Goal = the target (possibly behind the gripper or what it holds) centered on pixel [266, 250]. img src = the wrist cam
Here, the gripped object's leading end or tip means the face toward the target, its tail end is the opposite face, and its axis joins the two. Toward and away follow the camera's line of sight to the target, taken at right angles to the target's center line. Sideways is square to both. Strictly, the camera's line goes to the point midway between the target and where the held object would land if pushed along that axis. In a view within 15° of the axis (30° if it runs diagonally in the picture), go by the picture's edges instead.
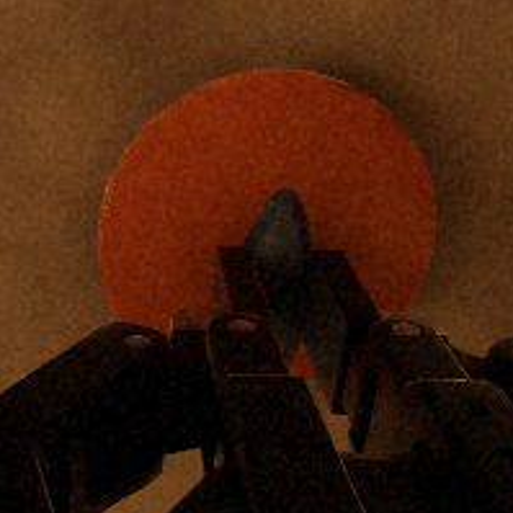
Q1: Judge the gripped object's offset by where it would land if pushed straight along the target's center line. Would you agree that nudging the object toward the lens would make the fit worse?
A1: No
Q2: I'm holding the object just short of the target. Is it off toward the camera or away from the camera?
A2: It's off away from the camera.
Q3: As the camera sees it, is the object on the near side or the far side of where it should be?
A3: the far side
